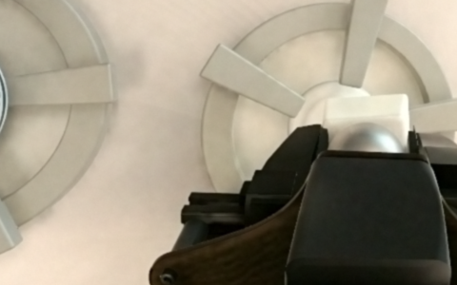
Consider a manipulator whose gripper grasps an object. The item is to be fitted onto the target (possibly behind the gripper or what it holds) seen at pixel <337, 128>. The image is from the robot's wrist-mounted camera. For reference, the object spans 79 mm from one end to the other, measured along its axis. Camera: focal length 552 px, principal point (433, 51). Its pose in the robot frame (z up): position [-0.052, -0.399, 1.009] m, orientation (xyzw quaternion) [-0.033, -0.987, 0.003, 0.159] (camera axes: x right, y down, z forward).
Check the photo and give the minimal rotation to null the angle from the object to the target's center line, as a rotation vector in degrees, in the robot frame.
[-2, -12, 0]
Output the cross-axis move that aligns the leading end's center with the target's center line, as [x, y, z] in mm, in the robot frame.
[6.4, 0.9, 0.0]
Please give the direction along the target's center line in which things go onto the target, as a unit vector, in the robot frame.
[0.00, 0.00, -1.00]
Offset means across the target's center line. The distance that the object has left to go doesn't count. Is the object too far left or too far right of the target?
right
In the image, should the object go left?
Yes
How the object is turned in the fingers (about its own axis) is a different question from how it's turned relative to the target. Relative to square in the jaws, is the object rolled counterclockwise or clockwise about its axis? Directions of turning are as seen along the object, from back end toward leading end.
Counterclockwise
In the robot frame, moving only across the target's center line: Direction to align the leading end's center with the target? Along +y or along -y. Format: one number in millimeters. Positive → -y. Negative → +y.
-0.9
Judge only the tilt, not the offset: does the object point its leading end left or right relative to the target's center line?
Right
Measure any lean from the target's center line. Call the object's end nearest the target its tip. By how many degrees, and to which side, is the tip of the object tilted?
12° to the right
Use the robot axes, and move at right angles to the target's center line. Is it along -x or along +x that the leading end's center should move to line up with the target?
+x
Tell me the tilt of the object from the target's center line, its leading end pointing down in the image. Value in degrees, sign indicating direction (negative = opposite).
1
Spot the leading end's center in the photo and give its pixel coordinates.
(368, 137)
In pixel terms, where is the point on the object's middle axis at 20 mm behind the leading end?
(367, 143)
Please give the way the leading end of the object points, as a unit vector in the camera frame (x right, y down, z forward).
[-0.10, 0.04, 0.99]
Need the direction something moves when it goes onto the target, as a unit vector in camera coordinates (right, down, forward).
[-0.31, 0.02, 0.95]
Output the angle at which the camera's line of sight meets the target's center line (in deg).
11
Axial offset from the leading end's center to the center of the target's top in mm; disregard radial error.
Can't tell exactly when looking along the axis: roughly 24 to 54 mm. A side view would settle it.
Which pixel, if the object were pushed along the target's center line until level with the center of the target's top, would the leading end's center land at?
(349, 125)
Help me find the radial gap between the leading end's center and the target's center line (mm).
6.4
